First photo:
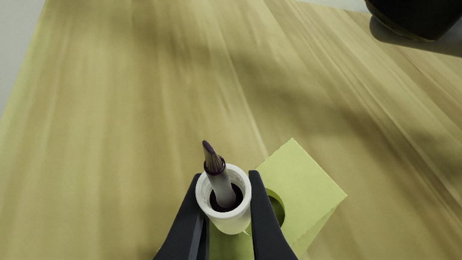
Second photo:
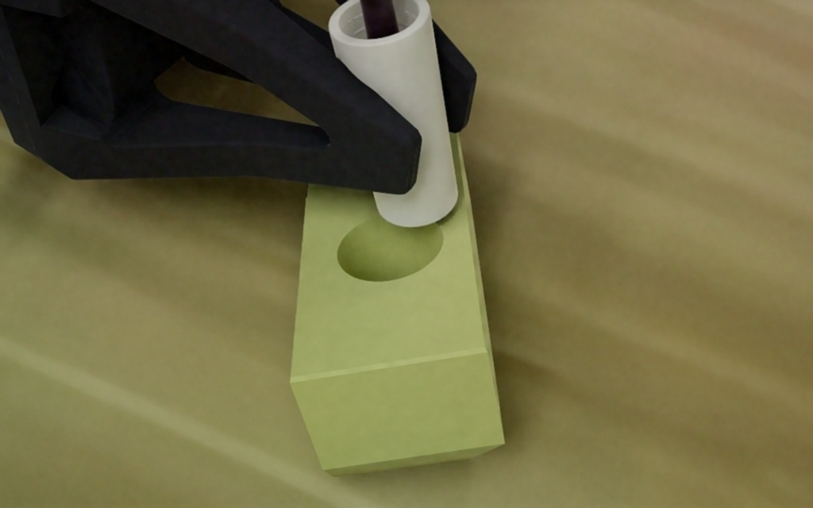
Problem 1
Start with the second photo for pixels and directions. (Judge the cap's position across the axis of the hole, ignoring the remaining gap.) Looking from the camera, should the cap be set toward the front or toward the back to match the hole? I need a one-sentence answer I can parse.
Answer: It should be set toward the front.
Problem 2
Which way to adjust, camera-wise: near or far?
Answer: Near.
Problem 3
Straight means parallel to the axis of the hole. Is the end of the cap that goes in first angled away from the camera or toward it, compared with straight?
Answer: away
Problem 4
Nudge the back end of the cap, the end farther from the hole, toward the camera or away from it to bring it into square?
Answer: Away from it
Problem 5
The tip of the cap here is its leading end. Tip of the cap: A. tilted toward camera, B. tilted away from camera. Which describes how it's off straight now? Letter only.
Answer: B
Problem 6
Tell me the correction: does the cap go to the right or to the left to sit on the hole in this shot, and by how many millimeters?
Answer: To the left, 7.1 millimeters
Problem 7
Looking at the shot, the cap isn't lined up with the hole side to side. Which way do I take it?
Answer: Left
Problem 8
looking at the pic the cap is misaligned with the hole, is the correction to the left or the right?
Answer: to the left
